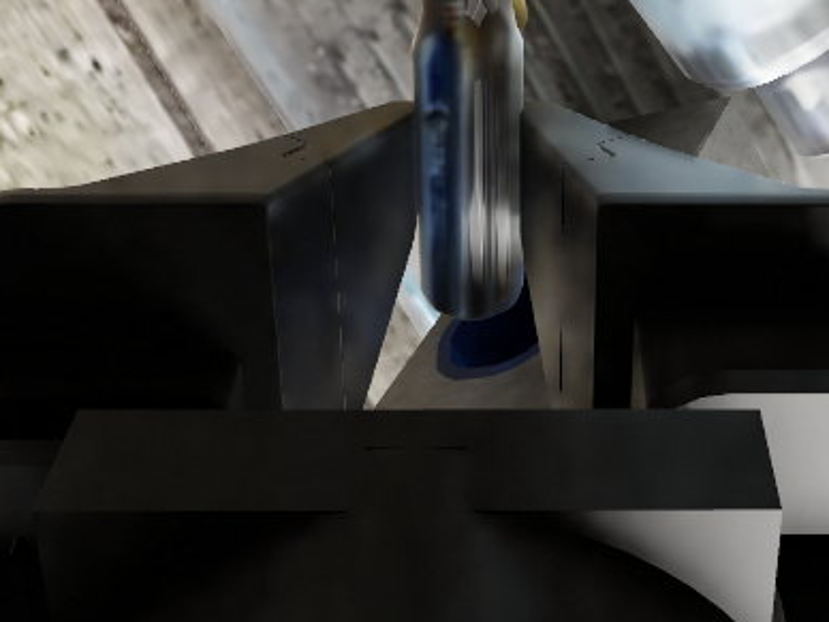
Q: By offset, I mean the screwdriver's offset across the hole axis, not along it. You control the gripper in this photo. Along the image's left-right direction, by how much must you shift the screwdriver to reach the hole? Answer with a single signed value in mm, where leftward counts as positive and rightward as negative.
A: -3.5 mm
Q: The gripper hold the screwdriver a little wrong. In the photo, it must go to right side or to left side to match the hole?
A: Right side
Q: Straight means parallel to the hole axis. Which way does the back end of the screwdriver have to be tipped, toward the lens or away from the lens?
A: Away from the lens
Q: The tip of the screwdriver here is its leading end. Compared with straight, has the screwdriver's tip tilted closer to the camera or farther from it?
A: Farther from the camera.
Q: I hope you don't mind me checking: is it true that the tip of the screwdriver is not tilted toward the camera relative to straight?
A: Yes
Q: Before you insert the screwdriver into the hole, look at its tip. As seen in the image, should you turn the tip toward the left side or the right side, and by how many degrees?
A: The right side, 25 degrees
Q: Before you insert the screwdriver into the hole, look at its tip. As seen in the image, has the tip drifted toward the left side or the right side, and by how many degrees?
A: The left side, 25 degrees
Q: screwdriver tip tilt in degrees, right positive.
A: -25
